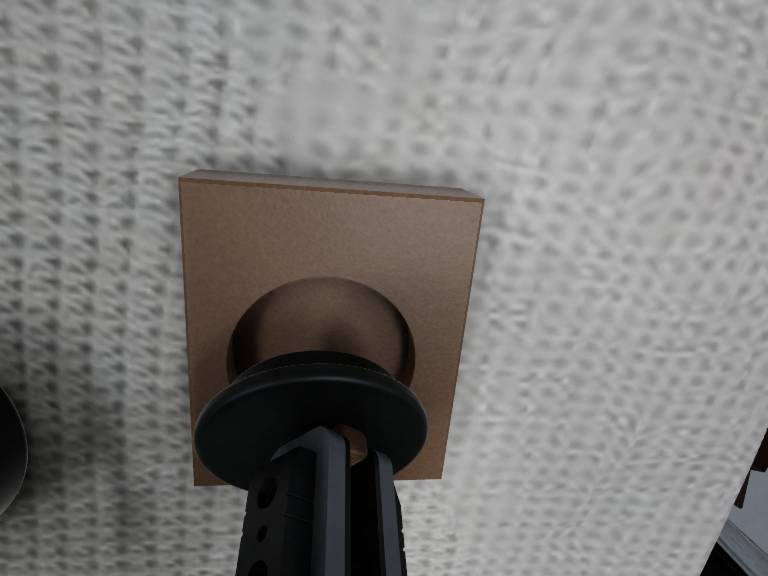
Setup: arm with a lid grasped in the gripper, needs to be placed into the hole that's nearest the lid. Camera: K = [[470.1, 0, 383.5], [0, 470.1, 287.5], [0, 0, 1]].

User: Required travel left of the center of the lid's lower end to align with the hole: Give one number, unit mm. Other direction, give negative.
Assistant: -3

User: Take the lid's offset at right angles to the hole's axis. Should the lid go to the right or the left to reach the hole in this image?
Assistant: The right

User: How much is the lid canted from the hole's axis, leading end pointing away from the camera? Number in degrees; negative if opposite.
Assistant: -23

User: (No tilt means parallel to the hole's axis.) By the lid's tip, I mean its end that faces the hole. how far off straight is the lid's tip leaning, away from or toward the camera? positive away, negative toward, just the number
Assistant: -23°
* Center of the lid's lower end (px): [314, 406]
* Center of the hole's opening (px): [323, 365]
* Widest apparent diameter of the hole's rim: 189 px
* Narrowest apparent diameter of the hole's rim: 166 px
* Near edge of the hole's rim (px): [322, 276]
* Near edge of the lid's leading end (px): [312, 349]
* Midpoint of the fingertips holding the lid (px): [329, 481]
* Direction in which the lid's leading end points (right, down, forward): [-0.11, -0.67, 0.73]

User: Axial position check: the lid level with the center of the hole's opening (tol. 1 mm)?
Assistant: No
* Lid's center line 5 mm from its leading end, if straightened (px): [314, 416]
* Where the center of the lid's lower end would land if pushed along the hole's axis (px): [314, 365]
